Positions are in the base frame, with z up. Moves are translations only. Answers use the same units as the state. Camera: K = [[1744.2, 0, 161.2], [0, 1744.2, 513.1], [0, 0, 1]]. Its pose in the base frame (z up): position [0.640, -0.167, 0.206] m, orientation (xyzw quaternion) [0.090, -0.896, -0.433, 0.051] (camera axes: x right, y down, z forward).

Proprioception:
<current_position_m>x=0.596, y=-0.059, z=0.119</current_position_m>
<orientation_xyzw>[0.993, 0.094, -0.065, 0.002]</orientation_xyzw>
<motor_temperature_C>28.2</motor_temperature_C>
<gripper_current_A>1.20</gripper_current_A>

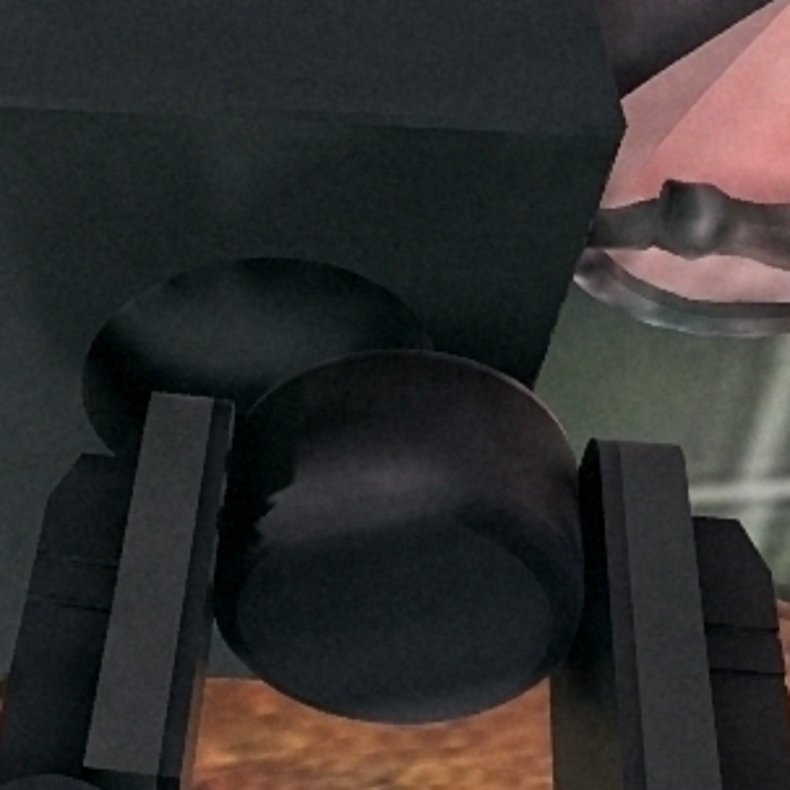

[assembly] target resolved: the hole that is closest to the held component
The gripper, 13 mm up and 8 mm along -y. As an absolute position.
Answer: x=0.596, y=-0.067, z=0.132
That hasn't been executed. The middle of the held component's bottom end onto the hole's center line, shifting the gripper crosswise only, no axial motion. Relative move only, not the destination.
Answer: x=0.012, y=0.000, z=0.000
